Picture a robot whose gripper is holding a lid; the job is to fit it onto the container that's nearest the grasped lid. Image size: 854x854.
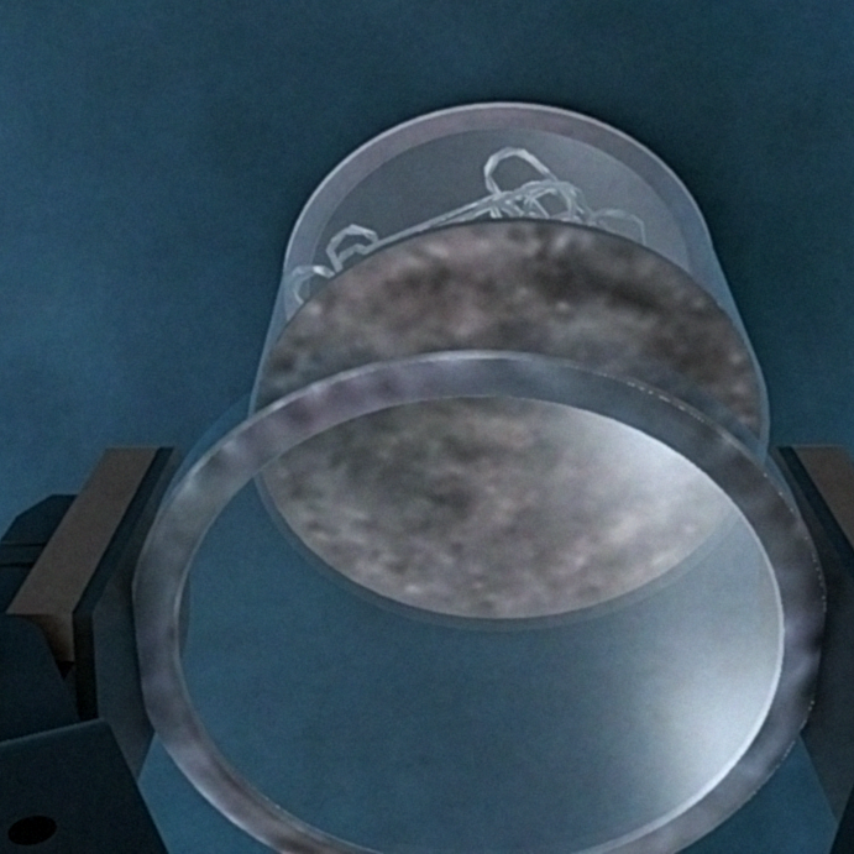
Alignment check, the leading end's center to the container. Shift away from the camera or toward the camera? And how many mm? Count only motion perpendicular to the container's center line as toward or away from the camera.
away, 8.3 mm

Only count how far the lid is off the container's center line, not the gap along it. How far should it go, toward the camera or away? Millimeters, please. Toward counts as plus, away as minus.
-8.3 mm

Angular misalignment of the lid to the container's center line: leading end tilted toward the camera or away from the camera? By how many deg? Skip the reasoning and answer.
away, 6°

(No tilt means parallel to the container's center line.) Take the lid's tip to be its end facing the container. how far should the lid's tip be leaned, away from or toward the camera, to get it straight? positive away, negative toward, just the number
-6°

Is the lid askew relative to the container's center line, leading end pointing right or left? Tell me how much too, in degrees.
right, 1°

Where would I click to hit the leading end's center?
(478,609)

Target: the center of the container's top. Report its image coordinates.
(508,437)

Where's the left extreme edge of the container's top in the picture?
(248,448)

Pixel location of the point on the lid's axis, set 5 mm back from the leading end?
(478,647)

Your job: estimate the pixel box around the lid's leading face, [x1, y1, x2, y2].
[144, 320, 810, 849]

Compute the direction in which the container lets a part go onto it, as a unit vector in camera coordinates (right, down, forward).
[-0.02, -0.52, 0.85]

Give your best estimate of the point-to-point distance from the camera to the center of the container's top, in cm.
17.3 cm

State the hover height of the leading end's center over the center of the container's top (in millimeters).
34.1 mm

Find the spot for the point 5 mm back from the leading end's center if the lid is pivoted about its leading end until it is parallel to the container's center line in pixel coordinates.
(479,652)

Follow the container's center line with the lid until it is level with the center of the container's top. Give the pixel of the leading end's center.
(471,380)
